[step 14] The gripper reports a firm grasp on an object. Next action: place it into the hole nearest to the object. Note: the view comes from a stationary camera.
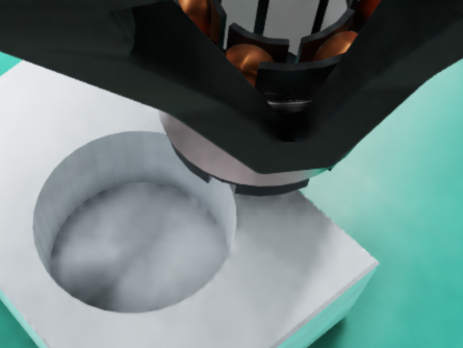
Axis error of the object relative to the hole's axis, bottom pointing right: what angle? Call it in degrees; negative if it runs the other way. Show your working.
Bottom at (258, 114)
30 mm back along its center line: (278, 17)
If it were straight, that would be at (275, 17)
The difference has a component of 2.8 px right
At about 5.68 px/mm, that's 2.8 / 5.68 = 0.5 mm
Its upper end leans asin(0.5 / 30) = 1° that way, so its bottom points left
Final answer: -1

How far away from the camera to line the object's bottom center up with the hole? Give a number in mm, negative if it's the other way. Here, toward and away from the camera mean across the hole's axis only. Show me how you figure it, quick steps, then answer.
Bottom at (258, 114), hole at (132, 217)
Gap along the axis ≈ 9.3 mm
Pushed straight in, it lands at (254, 138)
Its miss has a component of 81.1 px away from the camera
Scale that way ≈ 3.81 px/mm
Offset = 81.1 / 3.81 = 21.3 mm
Final answer: -21.3

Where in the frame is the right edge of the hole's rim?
(236, 219)

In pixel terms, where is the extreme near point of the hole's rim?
(125, 313)

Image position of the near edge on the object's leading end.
(257, 196)

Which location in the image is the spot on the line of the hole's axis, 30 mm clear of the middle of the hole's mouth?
(123, 145)

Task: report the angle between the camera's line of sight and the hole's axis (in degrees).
27
